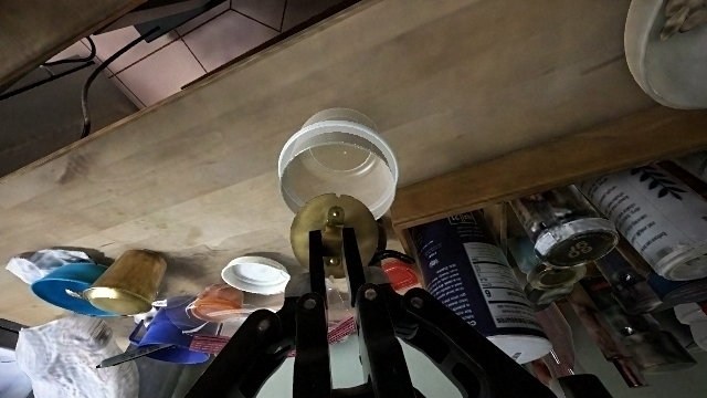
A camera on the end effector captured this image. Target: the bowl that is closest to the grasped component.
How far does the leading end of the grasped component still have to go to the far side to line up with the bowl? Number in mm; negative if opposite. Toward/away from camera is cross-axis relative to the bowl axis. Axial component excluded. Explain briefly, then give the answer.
Leading end at (334, 236), bowl at (337, 193)
Gap along the axis ≈ 32.4 mm
Pushed straight in, it lands at (336, 203)
Its miss has a component of 10.1 px to the far side
Scale that way ≈ 0.96 px/mm
Offset = 10.1 / 0.96 = 10.5 mm
Final answer: -10.5
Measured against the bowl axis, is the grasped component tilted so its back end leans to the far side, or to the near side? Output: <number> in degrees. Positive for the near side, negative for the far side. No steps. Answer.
37
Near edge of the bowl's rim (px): (340, 143)
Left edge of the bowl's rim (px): (280, 189)
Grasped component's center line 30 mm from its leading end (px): (332, 250)
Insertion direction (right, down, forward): [-0.01, -0.68, 0.73]
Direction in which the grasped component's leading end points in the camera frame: [-0.04, -0.11, 0.99]
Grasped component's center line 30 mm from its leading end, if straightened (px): (332, 276)
